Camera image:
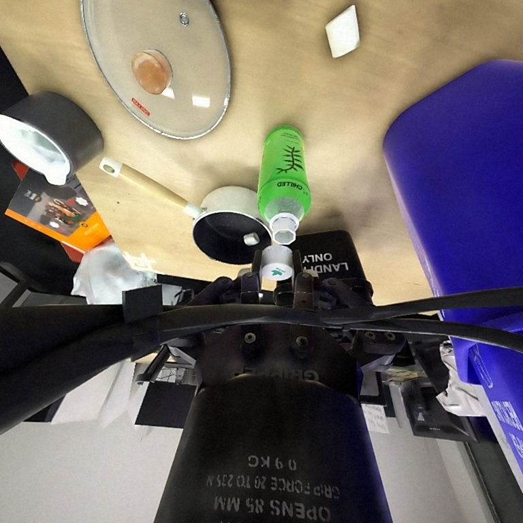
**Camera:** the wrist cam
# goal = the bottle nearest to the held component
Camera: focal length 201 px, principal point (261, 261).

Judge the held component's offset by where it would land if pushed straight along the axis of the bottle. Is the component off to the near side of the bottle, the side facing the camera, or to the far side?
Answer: near
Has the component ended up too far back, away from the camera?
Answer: No
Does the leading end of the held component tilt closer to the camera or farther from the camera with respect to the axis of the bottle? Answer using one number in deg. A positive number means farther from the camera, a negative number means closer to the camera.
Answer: -1
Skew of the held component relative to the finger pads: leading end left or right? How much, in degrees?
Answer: 0°
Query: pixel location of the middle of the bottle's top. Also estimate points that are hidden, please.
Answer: (284, 237)
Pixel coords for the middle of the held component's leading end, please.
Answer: (277, 254)
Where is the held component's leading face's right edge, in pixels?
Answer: (292, 254)
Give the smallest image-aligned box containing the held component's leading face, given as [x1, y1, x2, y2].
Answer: [261, 244, 292, 263]
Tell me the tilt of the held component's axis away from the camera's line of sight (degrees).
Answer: 52
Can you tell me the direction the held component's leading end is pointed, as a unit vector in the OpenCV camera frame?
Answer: [0.05, -0.81, 0.58]
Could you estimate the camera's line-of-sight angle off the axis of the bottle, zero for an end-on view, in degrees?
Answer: 47
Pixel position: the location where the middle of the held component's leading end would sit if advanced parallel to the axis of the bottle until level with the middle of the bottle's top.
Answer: (277, 235)
